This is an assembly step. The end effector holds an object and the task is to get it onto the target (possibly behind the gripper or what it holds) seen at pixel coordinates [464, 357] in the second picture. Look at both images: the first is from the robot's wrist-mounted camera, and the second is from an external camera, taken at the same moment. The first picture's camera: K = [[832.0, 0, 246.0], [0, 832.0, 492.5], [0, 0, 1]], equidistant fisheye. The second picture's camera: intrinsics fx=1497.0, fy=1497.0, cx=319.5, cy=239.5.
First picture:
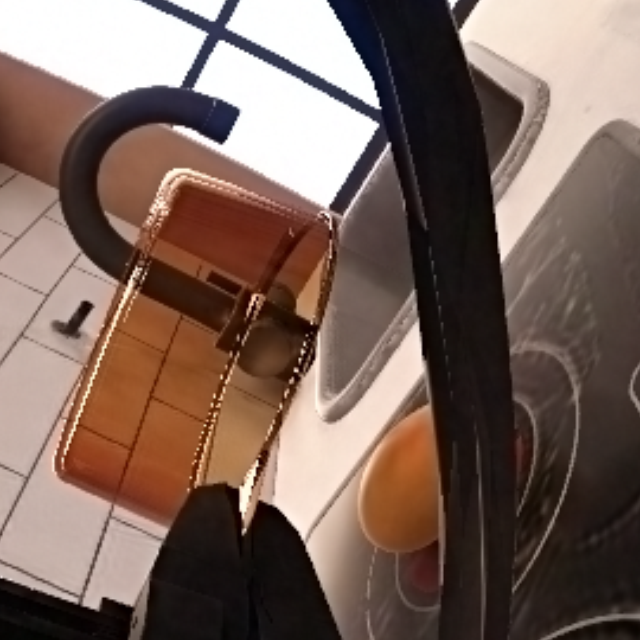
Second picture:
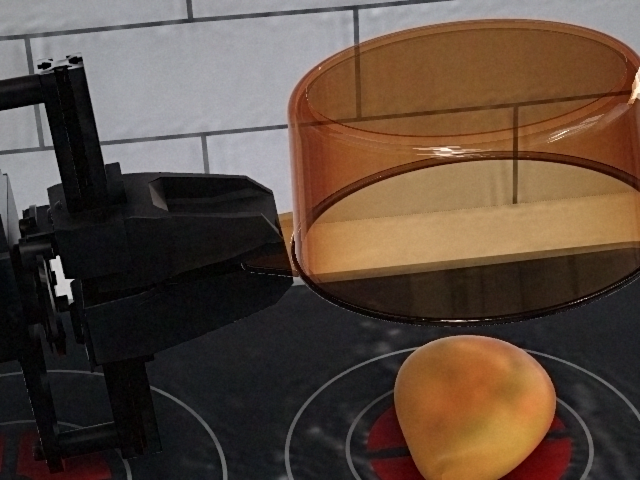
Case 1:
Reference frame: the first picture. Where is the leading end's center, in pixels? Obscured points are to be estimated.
[257, 377]
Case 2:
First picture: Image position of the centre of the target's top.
[377, 460]
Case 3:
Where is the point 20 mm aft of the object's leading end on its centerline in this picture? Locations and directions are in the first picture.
[180, 346]
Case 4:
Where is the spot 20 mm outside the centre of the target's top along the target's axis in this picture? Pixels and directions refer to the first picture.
[308, 424]
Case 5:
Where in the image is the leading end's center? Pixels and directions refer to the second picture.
[478, 233]
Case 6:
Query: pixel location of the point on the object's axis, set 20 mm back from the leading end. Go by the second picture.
[471, 151]
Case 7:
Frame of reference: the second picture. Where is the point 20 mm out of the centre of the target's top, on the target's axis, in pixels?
[464, 286]
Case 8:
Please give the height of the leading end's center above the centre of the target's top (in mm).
36.1
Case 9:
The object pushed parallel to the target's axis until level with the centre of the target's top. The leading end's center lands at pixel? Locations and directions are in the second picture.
[478, 365]
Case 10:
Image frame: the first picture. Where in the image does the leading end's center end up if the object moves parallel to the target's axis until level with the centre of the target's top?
[385, 443]
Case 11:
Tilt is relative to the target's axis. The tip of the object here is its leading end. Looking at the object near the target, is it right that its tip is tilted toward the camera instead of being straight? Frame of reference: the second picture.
Yes
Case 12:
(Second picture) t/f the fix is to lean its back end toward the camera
true
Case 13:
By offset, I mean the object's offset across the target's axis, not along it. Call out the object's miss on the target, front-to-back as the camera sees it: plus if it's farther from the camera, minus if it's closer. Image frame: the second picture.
-3.4 mm
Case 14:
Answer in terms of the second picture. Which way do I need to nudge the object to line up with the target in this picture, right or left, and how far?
Left, 3.2 mm
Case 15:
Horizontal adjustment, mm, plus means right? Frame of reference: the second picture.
-3.2 mm
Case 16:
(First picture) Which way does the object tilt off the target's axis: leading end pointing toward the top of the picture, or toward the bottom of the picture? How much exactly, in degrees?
5° up
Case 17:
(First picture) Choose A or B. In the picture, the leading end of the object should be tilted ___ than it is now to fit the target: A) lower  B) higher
A
